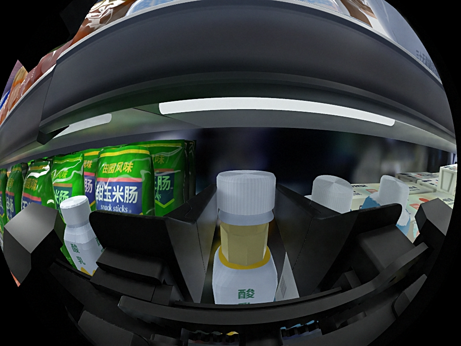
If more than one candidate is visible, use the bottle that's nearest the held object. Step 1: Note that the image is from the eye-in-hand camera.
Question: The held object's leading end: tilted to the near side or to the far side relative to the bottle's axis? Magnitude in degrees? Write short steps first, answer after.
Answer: If it were straight, the held object would be seen about 64° from end-on
It's seen about 68° from end-on
Its upper end leans 68 - 64 = 4° to the far side, so its leading end points to the near side
Answer: near side, 4 degrees
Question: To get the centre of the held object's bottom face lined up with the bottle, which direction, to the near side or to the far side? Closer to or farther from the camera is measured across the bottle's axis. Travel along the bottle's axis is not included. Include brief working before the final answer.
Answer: Leading end at x=245, y=213, bottle at x=244, y=224
Gap along the axis ≈ 5.0 mm
Pushed straight on, it lands at x=245, y=220
Its miss has a component of 3.9 px to the far side
Scale that way ≈ 0.74 px/mm
Offset = 3.9 / 0.74 = 5.3 mm
Answer: near side
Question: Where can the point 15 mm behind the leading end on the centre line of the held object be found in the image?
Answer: x=246, y=191
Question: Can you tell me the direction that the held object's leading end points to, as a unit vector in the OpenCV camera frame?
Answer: [0.01, 0.99, 0.14]
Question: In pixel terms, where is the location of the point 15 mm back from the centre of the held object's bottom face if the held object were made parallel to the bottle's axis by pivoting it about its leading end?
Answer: x=245, y=192
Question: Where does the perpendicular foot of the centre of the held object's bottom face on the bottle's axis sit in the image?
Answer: x=244, y=217
